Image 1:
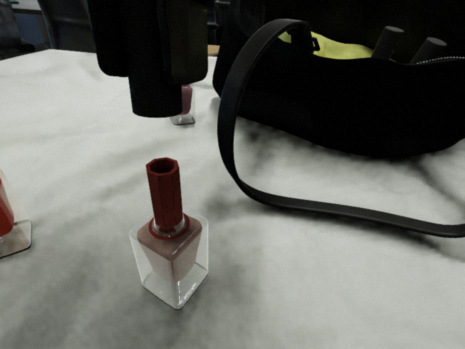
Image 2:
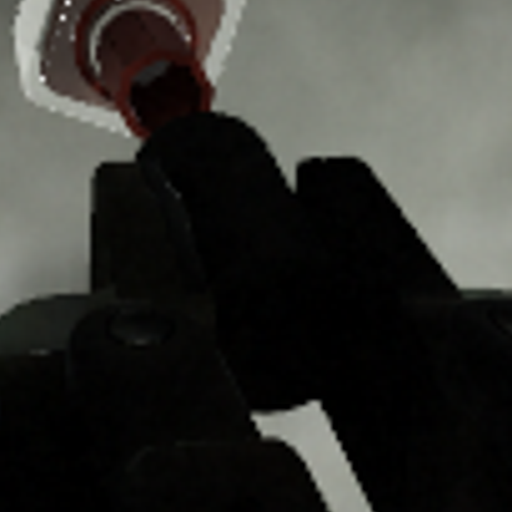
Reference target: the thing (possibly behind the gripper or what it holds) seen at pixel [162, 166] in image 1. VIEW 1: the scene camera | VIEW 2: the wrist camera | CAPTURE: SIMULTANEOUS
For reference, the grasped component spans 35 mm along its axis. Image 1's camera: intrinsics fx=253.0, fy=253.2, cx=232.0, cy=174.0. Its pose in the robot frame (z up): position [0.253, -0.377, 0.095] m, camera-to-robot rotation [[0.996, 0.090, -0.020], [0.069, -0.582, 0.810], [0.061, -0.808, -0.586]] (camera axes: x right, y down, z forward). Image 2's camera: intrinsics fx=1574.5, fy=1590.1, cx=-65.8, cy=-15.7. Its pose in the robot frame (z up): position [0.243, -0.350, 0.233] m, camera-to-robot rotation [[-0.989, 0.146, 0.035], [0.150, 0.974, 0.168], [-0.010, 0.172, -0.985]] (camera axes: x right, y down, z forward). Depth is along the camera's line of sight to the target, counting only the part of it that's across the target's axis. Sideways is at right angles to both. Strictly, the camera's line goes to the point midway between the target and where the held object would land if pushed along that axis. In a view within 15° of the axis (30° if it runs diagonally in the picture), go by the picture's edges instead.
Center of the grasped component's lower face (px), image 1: (158, 111)
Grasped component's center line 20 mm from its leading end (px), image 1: (153, 48)
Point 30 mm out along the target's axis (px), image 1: (152, 86)
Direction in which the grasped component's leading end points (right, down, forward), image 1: [-0.05, 0.89, 0.46]
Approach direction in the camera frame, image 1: [-0.06, 0.81, 0.59]
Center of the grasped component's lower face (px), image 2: (201, 179)
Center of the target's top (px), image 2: (165, 97)
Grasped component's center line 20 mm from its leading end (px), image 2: (238, 263)
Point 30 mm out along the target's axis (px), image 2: (202, 165)
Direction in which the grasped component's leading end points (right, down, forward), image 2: [-0.03, -0.31, 0.95]
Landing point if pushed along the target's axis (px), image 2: (176, 133)
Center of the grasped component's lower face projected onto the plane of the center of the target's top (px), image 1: (163, 159)

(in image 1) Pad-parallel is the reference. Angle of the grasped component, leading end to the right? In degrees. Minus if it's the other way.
+1

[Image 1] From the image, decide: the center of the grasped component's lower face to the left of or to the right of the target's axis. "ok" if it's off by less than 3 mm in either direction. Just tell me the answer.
ok

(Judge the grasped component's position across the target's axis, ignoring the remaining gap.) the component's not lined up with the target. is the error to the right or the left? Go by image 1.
to the right

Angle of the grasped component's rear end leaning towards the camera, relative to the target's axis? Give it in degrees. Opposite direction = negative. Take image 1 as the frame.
-8

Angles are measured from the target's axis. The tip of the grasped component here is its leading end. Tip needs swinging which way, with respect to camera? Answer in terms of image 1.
Away from the camera.

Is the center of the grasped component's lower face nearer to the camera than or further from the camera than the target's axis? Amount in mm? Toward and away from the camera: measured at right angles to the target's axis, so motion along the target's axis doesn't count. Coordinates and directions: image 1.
4.8 mm further

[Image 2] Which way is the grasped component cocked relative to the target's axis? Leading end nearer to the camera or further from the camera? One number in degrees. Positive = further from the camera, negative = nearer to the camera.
-8
